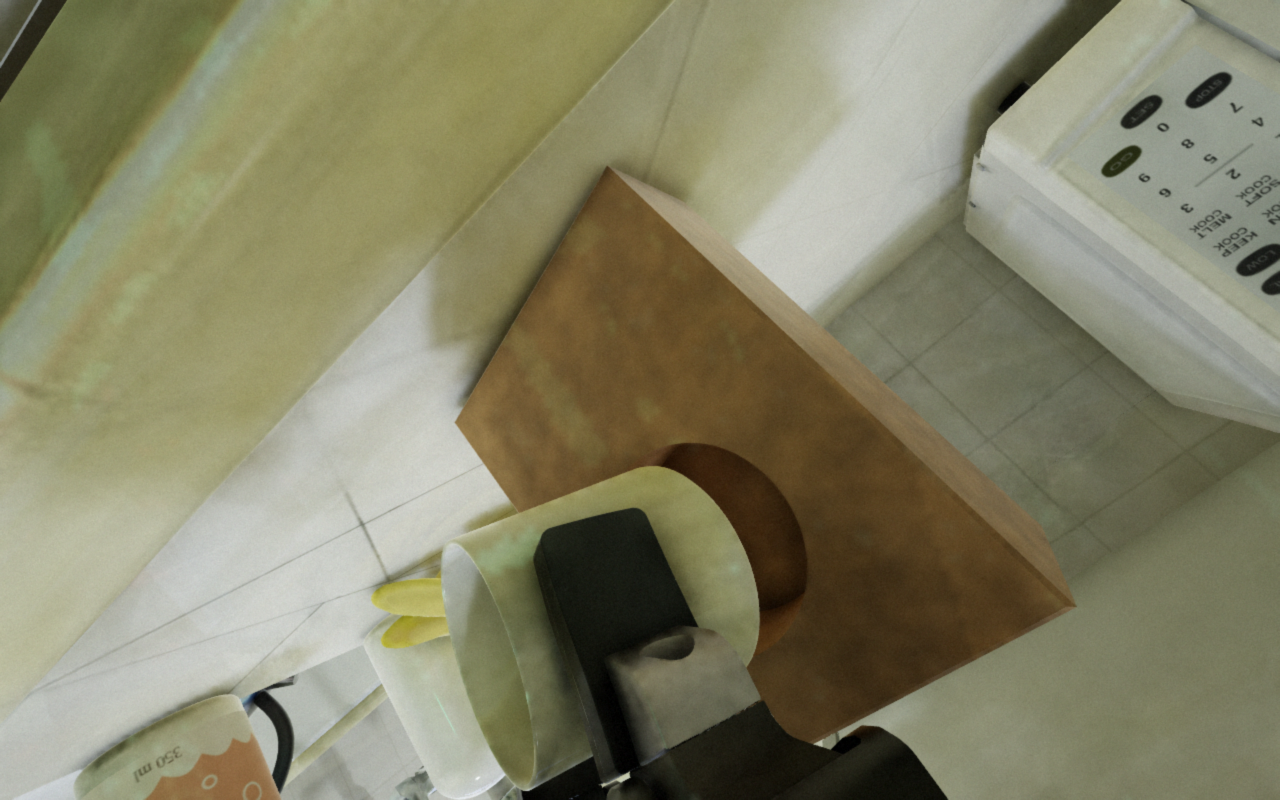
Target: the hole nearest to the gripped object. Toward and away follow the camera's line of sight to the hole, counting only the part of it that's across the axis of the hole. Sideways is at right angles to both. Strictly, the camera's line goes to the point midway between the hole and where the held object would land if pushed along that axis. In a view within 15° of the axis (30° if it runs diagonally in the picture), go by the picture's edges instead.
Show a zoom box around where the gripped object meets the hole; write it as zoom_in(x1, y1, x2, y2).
zoom_in(340, 190, 950, 800)
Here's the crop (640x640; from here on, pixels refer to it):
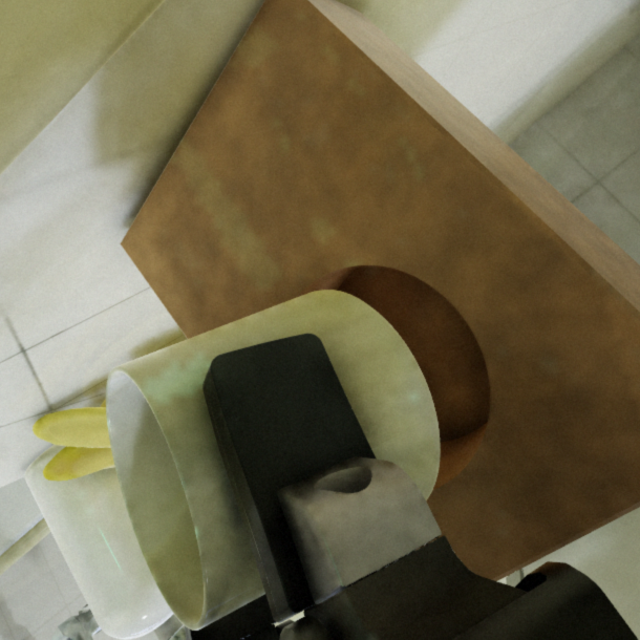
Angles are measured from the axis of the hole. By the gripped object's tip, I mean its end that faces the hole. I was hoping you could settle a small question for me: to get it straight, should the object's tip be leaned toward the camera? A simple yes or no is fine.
No
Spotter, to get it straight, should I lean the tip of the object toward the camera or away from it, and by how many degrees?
Away from the camera, 19°
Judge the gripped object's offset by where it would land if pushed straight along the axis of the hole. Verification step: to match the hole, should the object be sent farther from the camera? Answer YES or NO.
YES
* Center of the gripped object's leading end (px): (350, 399)
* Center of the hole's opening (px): (366, 382)
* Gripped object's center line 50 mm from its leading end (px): (158, 499)
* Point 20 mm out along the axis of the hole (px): (329, 413)
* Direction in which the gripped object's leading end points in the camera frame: [0.79, -0.19, 0.58]
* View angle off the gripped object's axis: 57 degrees
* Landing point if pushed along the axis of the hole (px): (370, 382)
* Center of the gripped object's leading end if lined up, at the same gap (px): (347, 398)
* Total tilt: 21 degrees
